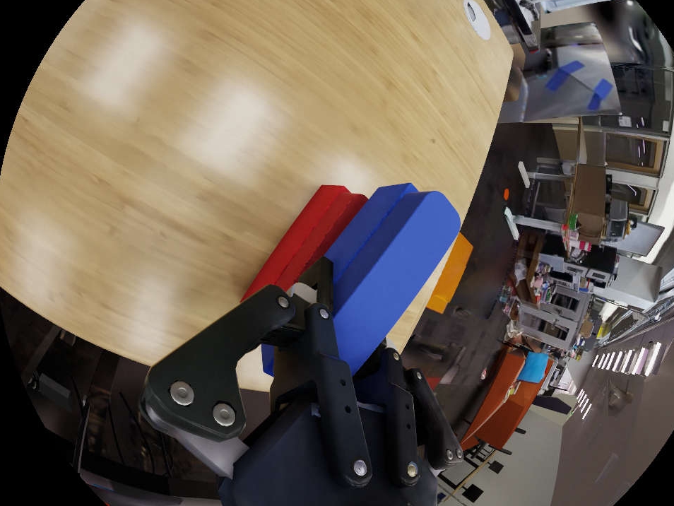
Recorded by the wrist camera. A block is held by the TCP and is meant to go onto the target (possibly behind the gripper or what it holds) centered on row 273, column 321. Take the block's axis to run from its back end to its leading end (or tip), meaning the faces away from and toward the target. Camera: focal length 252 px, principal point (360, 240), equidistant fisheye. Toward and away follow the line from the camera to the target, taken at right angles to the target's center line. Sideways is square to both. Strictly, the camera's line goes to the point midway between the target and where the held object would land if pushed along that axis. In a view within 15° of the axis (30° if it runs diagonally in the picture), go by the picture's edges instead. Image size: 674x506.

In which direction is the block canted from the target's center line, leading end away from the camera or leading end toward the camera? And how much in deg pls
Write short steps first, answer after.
If it were straight, the block would be seen about 36° from end-on
It's seen about 23° from end-on
Its back end leans 36 - 23 = 13° toward the camera, so its leading end points away from the camera
Final answer: Away, 13 degrees

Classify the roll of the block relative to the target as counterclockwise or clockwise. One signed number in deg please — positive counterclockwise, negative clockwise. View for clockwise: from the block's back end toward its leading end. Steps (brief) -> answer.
Across its leading end, its midline runs from (279, 349) to (394, 202)
Matched to the target, that would run from (282, 351) to (391, 199)
So it's rolled about 2° clockwise
Final answer: -2

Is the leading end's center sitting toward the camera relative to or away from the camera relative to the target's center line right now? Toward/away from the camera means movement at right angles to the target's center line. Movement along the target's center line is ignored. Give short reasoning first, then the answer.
Leading end at (336, 276), target at (321, 273)
Gap along the axis ≈ 12.7 mm
Pushed straight on, it lands at (327, 270)
Its miss has a component of 3.3 px away from the camera
Scale that way ≈ 1.23 px/mm
Offset = 3.3 / 1.23 = 2.7 mm
Final answer: Away
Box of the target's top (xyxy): [255, 188, 382, 351]
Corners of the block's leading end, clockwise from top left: (379, 186), (408, 216), (298, 359), (259, 338)
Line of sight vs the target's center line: 33 degrees
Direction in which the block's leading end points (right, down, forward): [-0.38, -0.12, 0.92]
